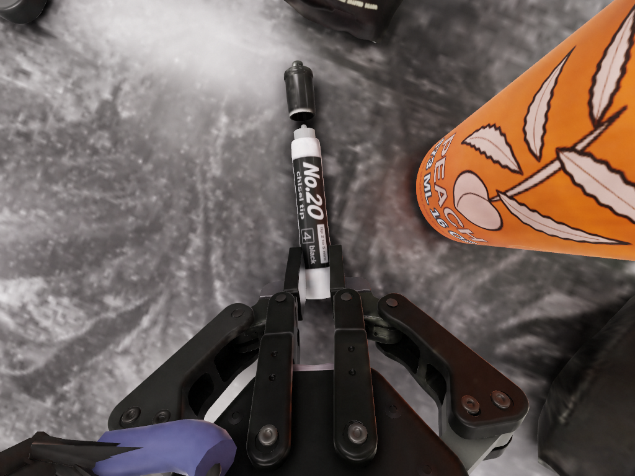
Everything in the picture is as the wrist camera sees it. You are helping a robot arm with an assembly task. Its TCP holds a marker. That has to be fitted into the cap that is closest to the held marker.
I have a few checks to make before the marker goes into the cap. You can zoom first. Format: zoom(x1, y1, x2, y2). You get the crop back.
zoom(250, 80, 380, 210)
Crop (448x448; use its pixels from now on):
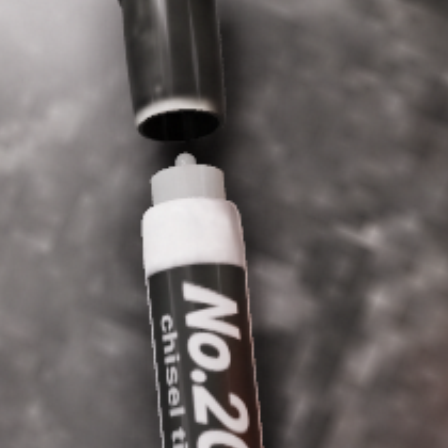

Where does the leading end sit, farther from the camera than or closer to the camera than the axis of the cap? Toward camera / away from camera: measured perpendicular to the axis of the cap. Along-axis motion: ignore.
Farther

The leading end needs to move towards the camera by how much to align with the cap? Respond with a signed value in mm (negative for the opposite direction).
1.8
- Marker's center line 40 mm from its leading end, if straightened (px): (207, 385)
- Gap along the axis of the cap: 4.0 mm
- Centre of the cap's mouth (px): (180, 126)
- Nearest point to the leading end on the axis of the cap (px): (183, 150)
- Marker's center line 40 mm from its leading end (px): (206, 384)
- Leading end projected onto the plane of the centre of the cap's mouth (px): (182, 130)
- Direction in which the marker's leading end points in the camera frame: [-0.10, -1.00, 0.00]
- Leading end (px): (184, 153)
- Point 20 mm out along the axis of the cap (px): (192, 244)
